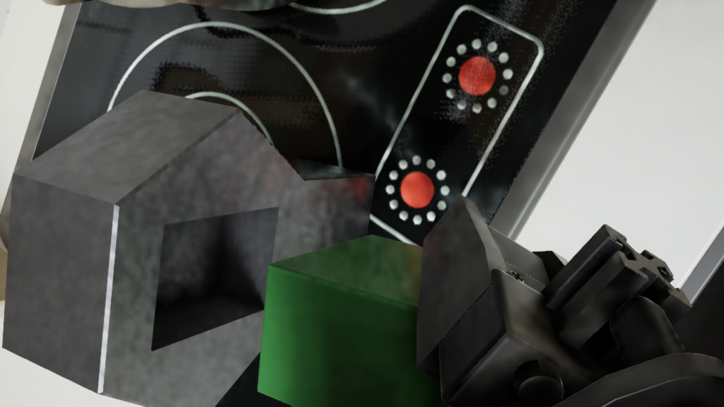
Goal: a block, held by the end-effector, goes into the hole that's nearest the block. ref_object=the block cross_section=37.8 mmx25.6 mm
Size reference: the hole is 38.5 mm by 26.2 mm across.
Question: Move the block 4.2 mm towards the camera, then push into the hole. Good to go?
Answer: No. Swing the block's back end 3° away from the camera, pivoting on its leading end. Then make that move, and push it straight in.
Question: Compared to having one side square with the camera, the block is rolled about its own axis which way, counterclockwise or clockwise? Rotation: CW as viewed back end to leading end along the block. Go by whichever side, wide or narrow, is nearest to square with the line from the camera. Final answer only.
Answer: counterclockwise
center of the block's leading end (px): [318, 305]
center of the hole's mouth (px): [221, 272]
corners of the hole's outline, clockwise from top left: [163, 224], [279, 206], [265, 309], [150, 351]
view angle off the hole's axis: 54°
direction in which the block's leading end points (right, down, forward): [-0.85, -0.19, 0.49]
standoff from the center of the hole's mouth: 23.4 mm
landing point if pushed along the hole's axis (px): [231, 276]
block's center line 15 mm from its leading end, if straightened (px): [381, 326]
